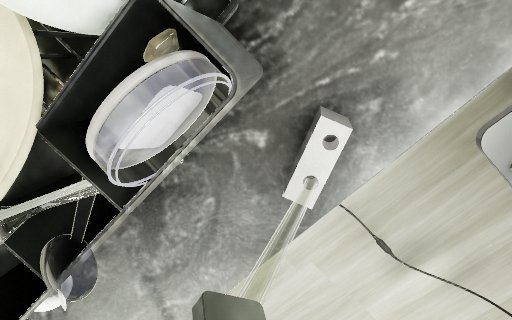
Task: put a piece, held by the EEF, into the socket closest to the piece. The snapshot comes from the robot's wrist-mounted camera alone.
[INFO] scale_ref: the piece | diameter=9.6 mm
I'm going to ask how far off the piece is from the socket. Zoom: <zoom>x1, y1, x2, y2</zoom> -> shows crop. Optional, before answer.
<zoom>270, 140, 370, 240</zoom>
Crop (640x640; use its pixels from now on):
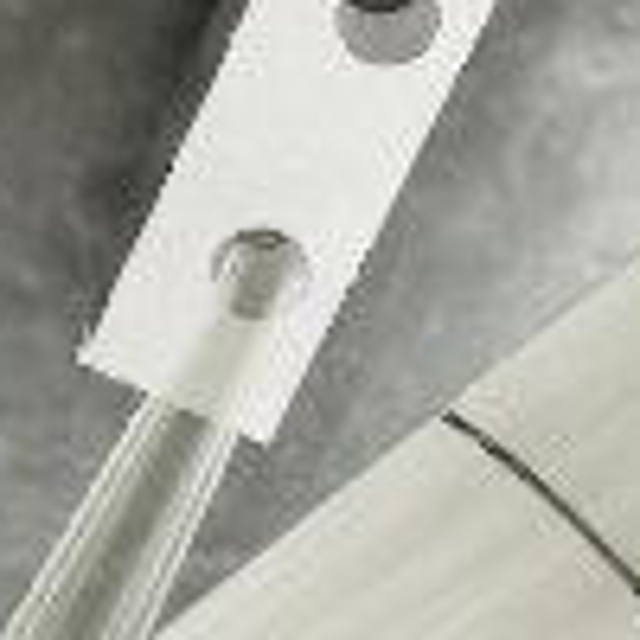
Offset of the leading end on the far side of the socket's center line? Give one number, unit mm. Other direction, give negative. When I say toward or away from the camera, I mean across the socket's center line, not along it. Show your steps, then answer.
Leading end at (266, 277), socket at (259, 274)
Gap along the axis ≈ 5.6 mm
Pushed straight in, it lands at (266, 261)
Its miss has a component of 13.4 px nearer to the camera
Scale that way ≈ 7.7 px/mm
Offset = 13.4 / 7.7 = 1.7 mm
Final answer: -1.7
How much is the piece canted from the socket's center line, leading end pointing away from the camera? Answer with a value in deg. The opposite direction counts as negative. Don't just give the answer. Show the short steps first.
Leading end at (266, 277)
50 mm back along its center line: (194, 413)
If it were straight, that would be at (258, 452)
The difference has a component of 32.6 px nearer to the camera
At about 9.29 px/mm, that's 32.6 / 9.29 = 3.5 mm
Its rear end leans asin(3.5 / 50) = 4° that way, so its leading end points further from the camera
Final answer: 4
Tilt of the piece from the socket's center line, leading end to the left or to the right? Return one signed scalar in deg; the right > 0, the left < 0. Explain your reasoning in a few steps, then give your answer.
Leading end at (266, 277)
50 mm back along its center line: (194, 413)
If it were straight, that would be at (258, 452)
The difference has a component of 66.0 px to the left
At about 10.21 px/mm, that's 66.0 / 10.21 = 6.5 mm
Its rear end leans asin(6.5 / 50) = 7° that way, so its leading end points to the right
Final answer: 7
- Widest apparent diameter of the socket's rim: 103 px
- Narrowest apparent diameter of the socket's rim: 95 px
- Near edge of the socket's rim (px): (261, 226)
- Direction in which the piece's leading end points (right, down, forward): [0.29, -0.21, 0.93]
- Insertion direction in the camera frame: [0.16, -0.28, 0.94]
